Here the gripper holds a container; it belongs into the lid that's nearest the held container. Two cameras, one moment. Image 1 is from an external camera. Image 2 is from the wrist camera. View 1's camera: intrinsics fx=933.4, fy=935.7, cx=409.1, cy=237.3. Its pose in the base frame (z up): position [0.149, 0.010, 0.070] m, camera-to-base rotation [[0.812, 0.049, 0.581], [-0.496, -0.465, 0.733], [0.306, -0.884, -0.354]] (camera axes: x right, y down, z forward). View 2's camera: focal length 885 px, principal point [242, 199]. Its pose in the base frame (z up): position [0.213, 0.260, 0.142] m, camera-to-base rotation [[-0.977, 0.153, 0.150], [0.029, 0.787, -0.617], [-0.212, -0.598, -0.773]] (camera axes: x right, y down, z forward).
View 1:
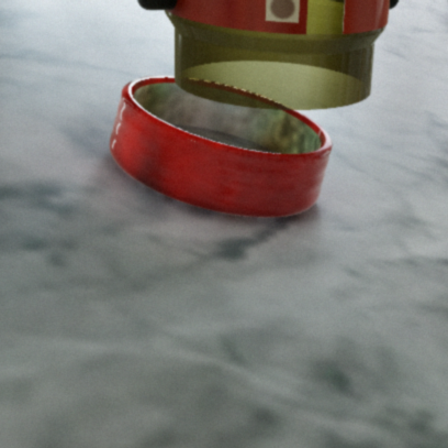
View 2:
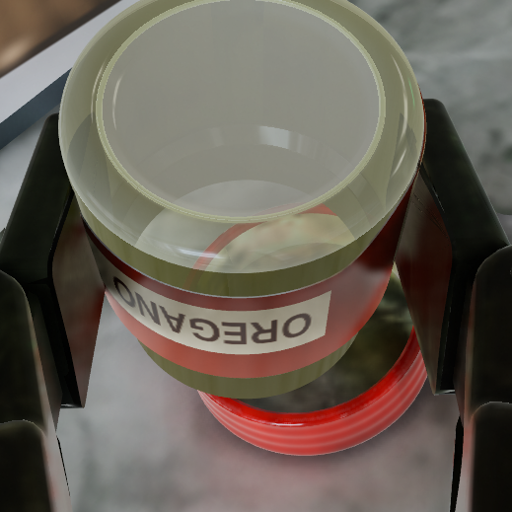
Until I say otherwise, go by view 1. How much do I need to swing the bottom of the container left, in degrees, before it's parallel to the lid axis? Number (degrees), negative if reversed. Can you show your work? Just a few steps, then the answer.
Bottom at [274, 83]
10 mm back along its center line: [276, 35]
If it were straight, that would be at [286, 37]
The difference has a component of 10.7 px left
At about 5.0 px/mm, that's 10.7 / 5.0 = 2.1 mm
Its rear end leans asin(2.1 / 10) = 12° that way, so its bottom points right
Answer: 12

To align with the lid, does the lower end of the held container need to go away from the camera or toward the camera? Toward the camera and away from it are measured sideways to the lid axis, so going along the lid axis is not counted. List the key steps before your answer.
View 1: bottom at [274, 83], lid at [231, 113]
View 2: bottom at [246, 281], lid at [298, 302]
Let g be the gap along the axis, d the offset away from view 1's camera, and s the offset to the right in view 1
s ≈ 6.9 mm
In view 1 it looks 8.3 mm out along the axis: 0.96 g + 0.29 d - 0.01 s = 8.3
In view 2 it looks 5.9 mm out along the axis: 0.53 g - 0.67 d + 0.52 s = 5.9
Solving: g = 7.9 mm, d = 2.8 mm
Answer: toward

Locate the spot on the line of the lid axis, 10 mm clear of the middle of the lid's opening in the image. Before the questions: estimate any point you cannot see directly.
[242, 67]

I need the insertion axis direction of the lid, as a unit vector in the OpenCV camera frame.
[-0.31, 0.88, 0.35]

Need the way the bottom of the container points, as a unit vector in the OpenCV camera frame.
[-0.10, 0.92, 0.38]

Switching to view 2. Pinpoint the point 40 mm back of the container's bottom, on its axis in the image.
[240, 138]

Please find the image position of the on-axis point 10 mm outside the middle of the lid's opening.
[288, 271]

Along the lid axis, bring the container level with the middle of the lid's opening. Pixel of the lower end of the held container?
[255, 305]

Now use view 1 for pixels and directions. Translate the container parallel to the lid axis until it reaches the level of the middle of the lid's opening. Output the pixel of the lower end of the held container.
[264, 119]

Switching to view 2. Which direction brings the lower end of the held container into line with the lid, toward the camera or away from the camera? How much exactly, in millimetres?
toward, 2.4 mm

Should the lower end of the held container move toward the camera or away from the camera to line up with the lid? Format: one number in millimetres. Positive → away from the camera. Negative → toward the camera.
-2.4
